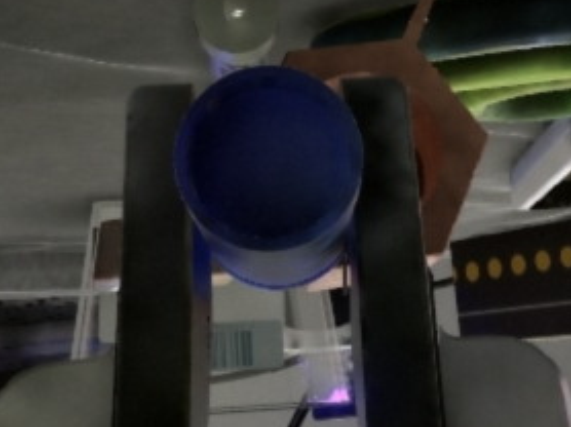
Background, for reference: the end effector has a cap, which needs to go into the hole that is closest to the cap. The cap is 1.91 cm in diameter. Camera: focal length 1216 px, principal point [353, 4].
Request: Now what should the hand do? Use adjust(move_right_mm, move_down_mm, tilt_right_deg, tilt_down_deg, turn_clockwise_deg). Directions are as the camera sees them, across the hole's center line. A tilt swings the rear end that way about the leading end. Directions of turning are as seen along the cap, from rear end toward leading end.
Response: adjust(10.5, -7.8, 1, 0, 0)
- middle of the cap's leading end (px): [277, 209]
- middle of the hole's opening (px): [364, 150]
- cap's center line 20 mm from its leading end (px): [274, 181]
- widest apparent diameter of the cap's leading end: 160 px
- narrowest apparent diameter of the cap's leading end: 158 px
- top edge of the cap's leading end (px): [279, 131]
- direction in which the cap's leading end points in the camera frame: [-0.04, 0.31, 0.95]
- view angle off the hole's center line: 11 degrees
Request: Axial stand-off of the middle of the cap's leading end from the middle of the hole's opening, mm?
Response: Unclear when looking along the axis: roughly 0 to 12 mm. A side view would settle it.
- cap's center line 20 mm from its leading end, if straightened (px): [277, 183]
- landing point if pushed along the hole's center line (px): [277, 213]
